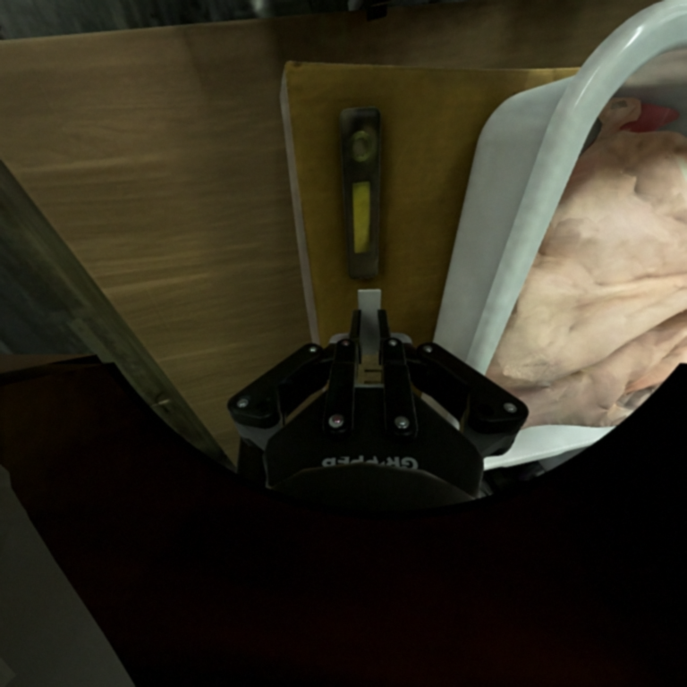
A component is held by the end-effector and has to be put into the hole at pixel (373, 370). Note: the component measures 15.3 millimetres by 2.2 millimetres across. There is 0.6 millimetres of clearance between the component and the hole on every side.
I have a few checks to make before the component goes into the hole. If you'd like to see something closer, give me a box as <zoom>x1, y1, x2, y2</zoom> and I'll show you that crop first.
<zoom>320, 290, 420, 390</zoom>
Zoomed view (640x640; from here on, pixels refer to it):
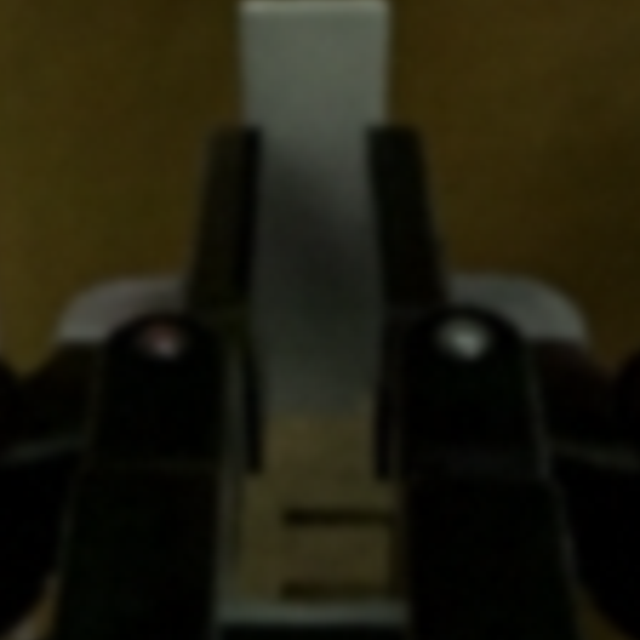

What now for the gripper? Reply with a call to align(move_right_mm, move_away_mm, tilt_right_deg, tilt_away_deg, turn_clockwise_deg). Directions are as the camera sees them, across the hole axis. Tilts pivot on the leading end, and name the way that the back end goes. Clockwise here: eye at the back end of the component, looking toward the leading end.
align(3.7, 3.0, 0, -3, 0)
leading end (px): (316, 413)
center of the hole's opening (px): (343, 517)
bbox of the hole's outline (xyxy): [281, 508, 405, 527]
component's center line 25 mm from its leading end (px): (315, 246)
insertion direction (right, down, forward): [0.06, 0.76, 0.64]
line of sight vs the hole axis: 44°
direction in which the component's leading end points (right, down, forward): [0.06, 0.80, 0.60]
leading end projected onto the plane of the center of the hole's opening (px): (315, 533)
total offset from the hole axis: 4.8 mm
